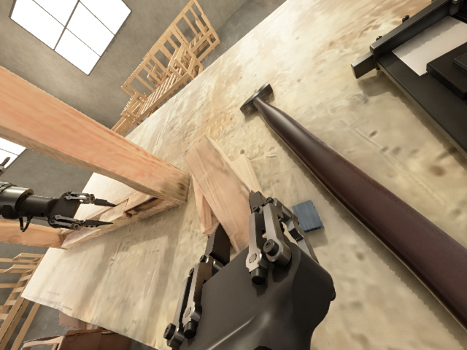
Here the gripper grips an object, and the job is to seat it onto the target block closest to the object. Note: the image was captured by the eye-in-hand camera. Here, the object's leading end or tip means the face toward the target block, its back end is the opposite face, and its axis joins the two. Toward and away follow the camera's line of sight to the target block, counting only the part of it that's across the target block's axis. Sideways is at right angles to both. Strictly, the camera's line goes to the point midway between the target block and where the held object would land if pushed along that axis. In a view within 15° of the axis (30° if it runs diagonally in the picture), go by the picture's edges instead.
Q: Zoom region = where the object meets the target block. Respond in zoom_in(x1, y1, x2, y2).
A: zoom_in(160, 110, 380, 330)
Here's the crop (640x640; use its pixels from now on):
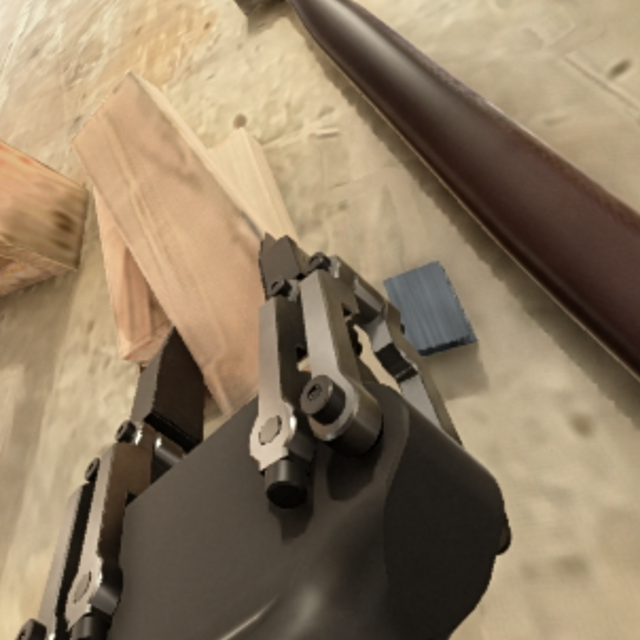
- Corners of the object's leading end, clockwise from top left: (157, 87), (352, 328), (254, 410), (99, 155)
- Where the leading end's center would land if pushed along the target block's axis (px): (239, 250)
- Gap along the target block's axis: 36.3 mm

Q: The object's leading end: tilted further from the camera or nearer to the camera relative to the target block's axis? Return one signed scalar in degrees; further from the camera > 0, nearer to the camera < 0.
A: 12.1

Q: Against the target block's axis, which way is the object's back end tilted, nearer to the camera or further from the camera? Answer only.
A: Nearer
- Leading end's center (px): (198, 223)

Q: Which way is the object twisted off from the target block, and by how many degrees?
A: Counterclockwise, 13.6°
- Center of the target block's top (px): (241, 246)
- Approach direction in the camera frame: [0.57, 0.45, 0.68]
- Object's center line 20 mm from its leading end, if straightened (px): (171, 204)

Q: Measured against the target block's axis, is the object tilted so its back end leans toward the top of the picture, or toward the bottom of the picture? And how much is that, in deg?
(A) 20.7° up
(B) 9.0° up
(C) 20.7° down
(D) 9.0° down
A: D

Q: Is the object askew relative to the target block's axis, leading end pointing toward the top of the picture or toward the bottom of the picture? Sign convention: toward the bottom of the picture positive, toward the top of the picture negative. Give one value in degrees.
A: -9.0
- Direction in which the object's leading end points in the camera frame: [0.52, 0.24, 0.82]
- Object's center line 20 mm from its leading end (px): (173, 214)
